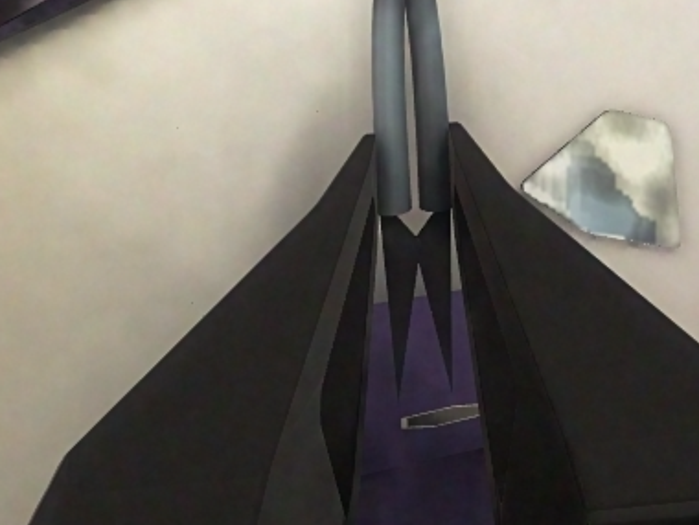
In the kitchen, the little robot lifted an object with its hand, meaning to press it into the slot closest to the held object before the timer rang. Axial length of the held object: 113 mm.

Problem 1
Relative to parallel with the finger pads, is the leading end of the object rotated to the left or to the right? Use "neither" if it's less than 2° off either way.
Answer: neither

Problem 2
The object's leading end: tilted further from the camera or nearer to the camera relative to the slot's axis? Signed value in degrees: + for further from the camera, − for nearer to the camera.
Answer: -2

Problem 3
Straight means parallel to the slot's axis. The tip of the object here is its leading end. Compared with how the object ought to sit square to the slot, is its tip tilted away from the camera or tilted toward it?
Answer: Toward it

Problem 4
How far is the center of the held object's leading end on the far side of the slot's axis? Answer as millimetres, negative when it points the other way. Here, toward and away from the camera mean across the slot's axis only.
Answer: 2

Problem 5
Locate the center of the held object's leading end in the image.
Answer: (425, 396)

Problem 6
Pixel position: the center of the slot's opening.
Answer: (444, 416)

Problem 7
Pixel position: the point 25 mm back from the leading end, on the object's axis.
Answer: (419, 281)

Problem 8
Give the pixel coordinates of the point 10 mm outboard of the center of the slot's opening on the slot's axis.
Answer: (441, 367)

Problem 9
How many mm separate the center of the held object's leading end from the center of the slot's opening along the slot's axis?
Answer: 3 mm

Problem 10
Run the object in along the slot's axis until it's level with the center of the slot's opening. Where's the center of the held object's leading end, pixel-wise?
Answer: (426, 409)
